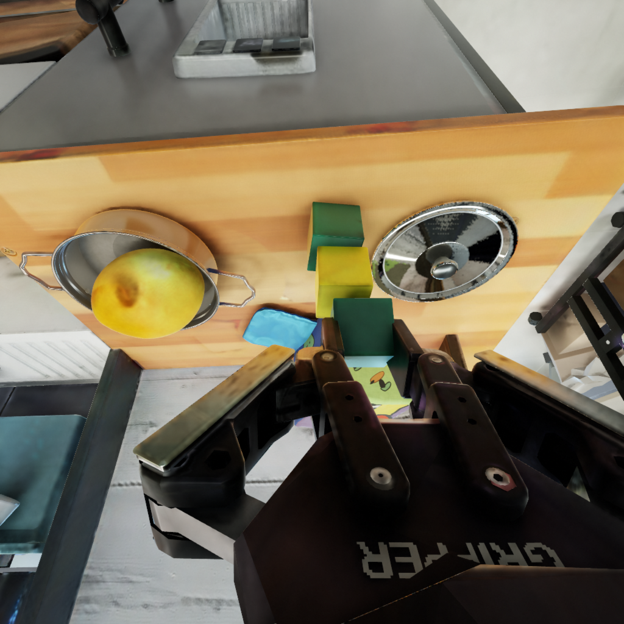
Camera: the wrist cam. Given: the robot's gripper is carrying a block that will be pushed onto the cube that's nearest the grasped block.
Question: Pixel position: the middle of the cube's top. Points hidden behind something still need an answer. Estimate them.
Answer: (343, 303)

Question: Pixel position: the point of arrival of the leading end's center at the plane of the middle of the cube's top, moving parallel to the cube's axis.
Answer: (357, 298)

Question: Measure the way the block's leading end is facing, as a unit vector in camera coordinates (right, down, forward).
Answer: [0.00, -0.94, 0.34]

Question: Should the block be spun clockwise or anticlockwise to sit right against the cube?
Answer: clockwise

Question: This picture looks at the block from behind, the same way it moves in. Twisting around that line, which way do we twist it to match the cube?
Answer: Clockwise.

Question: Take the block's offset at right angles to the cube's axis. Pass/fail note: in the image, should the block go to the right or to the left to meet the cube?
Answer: To the left

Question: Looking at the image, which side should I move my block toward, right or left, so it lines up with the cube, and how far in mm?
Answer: Left, 8.1 mm

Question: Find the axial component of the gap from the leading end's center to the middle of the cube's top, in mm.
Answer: 6.3 mm

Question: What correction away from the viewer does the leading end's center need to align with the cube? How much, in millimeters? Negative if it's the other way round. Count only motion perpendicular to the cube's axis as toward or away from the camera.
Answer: 3.0

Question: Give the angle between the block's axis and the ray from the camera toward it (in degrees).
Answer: 69°

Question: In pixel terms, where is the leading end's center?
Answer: (358, 308)

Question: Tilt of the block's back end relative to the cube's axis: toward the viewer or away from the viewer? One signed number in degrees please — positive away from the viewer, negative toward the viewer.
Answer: 15

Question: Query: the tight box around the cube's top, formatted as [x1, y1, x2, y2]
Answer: [315, 284, 374, 319]

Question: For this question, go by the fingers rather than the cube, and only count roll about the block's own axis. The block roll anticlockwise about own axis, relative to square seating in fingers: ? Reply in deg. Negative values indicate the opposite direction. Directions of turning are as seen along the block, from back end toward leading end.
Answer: 2

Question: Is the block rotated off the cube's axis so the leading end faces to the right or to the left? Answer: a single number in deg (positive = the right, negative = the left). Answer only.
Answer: 3

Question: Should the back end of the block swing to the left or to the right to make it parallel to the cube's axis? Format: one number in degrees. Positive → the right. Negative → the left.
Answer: 3

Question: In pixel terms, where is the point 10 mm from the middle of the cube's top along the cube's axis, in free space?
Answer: (344, 318)

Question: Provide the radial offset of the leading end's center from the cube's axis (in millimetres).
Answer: 8.6 mm
